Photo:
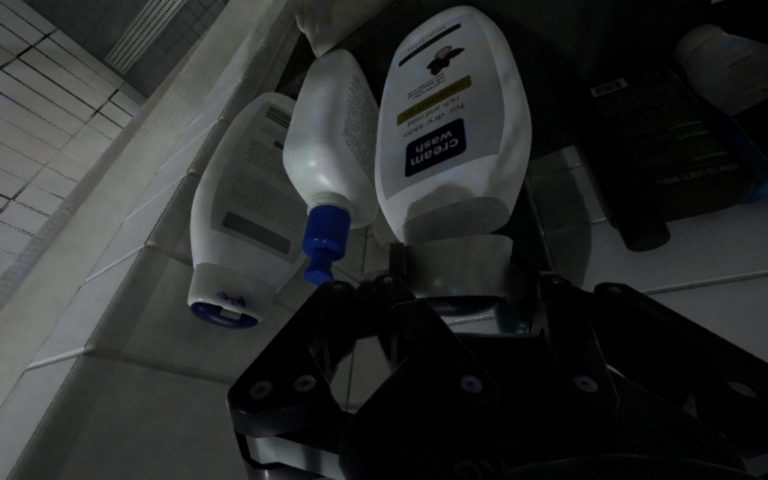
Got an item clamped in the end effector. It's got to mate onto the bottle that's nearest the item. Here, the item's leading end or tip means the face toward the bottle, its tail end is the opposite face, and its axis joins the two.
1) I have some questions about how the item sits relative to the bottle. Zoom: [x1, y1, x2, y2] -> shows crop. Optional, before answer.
[320, 140, 520, 340]
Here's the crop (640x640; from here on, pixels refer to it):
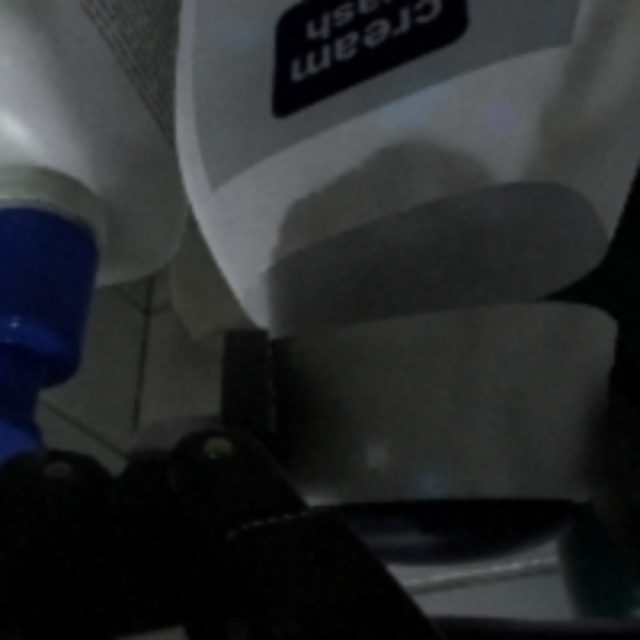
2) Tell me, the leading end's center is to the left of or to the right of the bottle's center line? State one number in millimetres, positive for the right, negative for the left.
-0.4
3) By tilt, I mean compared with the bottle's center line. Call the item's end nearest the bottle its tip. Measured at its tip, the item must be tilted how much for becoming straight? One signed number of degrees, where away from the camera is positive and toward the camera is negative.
+20°
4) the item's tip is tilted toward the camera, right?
yes
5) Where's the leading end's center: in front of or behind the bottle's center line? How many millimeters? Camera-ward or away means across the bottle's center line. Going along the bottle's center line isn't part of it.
Behind, 2.4 mm
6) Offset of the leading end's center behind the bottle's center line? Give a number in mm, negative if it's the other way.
+2.4
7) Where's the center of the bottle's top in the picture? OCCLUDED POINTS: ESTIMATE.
(414, 277)
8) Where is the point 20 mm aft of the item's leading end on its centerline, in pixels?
(423, 468)
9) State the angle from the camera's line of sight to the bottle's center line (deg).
53°
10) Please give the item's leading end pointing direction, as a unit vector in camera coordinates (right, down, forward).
[0.01, -0.97, 0.26]
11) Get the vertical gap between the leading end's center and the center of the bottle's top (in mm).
11.2 mm
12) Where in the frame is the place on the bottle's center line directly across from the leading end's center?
(418, 334)
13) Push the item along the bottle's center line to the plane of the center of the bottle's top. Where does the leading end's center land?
(413, 286)
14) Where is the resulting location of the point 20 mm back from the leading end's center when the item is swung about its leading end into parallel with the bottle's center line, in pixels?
(424, 455)
